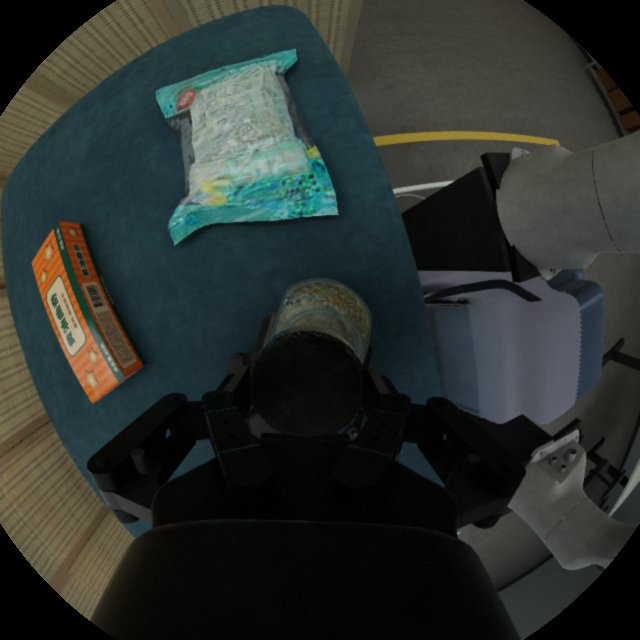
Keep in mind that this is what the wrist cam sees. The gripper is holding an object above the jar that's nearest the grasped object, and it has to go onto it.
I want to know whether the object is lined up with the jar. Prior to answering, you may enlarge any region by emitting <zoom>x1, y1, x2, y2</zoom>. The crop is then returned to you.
<zoom>220, 290, 420, 490</zoom>
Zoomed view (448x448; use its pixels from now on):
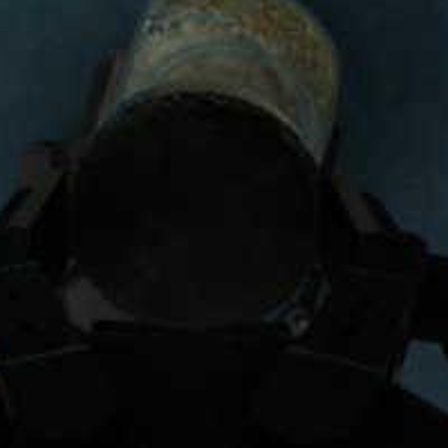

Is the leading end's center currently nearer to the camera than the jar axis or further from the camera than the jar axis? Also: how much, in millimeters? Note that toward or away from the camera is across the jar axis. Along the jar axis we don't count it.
7.5 mm further

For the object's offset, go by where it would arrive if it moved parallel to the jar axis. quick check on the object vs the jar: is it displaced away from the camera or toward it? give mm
away from the camera, 7.5 mm

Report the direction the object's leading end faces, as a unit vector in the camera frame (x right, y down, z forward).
[-0.03, -0.14, 0.99]

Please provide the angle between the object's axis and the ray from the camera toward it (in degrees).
20.7

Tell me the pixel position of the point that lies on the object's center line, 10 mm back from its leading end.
x=195, y=213

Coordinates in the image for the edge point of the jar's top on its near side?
x=221, y=45

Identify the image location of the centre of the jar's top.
x=223, y=145

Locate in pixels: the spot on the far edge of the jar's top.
x=225, y=236

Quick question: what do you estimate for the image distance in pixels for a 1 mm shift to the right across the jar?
3.3

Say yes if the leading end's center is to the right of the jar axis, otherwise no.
no

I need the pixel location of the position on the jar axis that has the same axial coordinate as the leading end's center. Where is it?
x=225, y=172

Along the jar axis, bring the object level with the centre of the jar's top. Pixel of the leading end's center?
x=197, y=170

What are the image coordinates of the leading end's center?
x=196, y=199

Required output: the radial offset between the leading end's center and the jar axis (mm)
11.0
